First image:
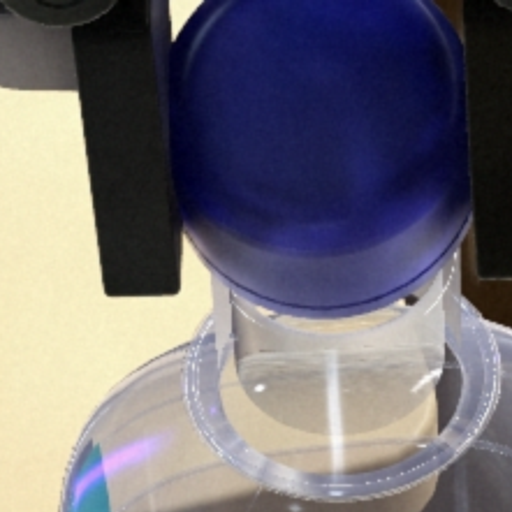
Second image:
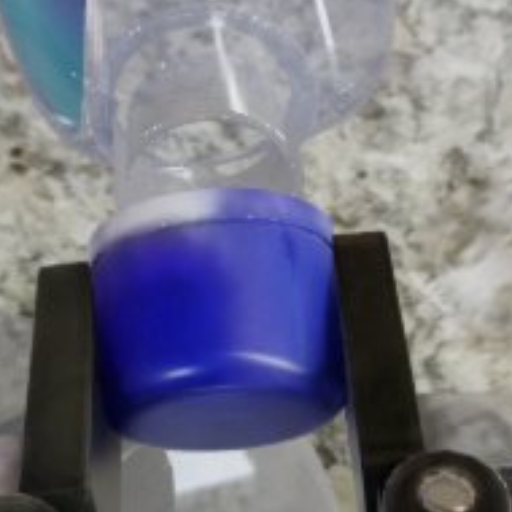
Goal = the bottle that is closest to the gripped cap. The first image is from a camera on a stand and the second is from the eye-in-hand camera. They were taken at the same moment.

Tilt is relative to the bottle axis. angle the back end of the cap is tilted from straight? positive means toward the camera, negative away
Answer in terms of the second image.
-25.2°
